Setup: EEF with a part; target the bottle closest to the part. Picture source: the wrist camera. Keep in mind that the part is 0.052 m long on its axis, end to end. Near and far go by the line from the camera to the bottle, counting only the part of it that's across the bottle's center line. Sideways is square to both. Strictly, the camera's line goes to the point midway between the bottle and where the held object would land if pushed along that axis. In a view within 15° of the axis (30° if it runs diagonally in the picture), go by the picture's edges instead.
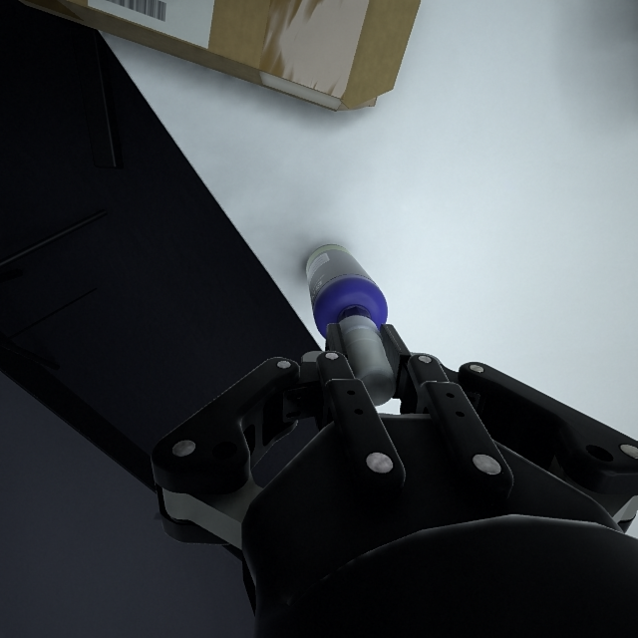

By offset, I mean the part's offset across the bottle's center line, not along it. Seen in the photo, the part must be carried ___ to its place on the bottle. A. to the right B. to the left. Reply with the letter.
A
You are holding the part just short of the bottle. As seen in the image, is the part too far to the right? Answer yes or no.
No
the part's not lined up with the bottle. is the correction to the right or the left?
to the right
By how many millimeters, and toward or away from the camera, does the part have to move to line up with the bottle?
4.1 mm away from the camera.
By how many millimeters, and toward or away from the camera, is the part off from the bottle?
4.1 mm toward the camera.
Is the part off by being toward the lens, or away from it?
Toward the lens, 4.1 mm.
